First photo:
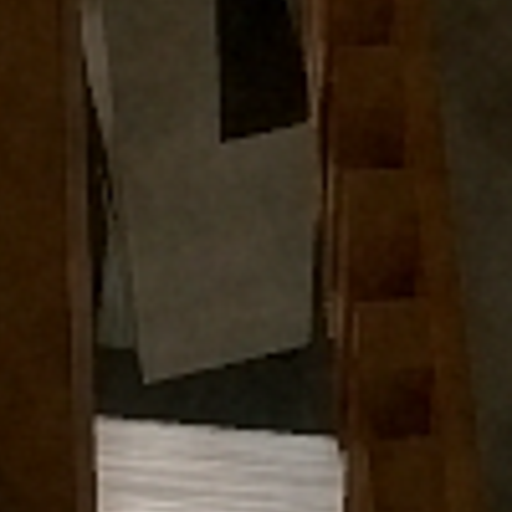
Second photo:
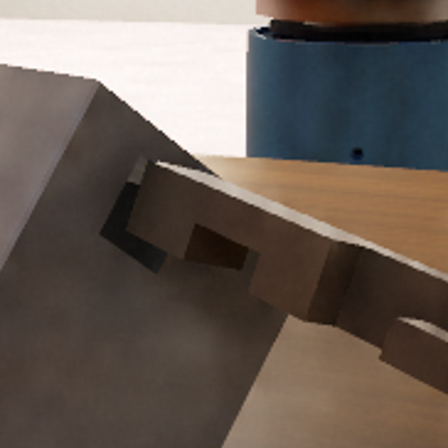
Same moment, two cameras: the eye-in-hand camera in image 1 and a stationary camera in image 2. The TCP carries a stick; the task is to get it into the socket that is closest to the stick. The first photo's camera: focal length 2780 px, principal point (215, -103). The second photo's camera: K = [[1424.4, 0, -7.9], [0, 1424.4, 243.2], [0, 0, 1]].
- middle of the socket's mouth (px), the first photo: (205, 258)
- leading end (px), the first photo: (207, 289)
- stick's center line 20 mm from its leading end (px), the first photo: (201, 148)
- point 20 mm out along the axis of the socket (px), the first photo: (199, 163)
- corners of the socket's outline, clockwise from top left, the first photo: (116, 157), (312, 174), (296, 362), (96, 344)
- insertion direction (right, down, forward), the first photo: [0.01, 0.35, 0.93]
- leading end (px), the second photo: (165, 201)
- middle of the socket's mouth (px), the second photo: (148, 215)
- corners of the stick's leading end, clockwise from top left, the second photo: (148, 159), (205, 172), (182, 241), (125, 230)
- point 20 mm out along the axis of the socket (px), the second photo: (268, 248)
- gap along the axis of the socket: 2 mm
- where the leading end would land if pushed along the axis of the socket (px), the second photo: (155, 198)
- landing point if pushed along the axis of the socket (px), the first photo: (208, 297)

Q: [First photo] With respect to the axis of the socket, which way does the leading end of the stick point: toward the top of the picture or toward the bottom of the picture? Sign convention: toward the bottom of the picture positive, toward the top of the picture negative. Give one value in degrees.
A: 7

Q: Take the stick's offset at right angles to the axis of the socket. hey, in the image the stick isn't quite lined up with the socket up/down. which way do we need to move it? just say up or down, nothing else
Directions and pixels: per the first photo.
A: up

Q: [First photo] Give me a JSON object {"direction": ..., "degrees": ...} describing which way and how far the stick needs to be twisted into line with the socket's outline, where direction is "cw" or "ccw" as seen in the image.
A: {"direction": "cw", "degrees": 19}
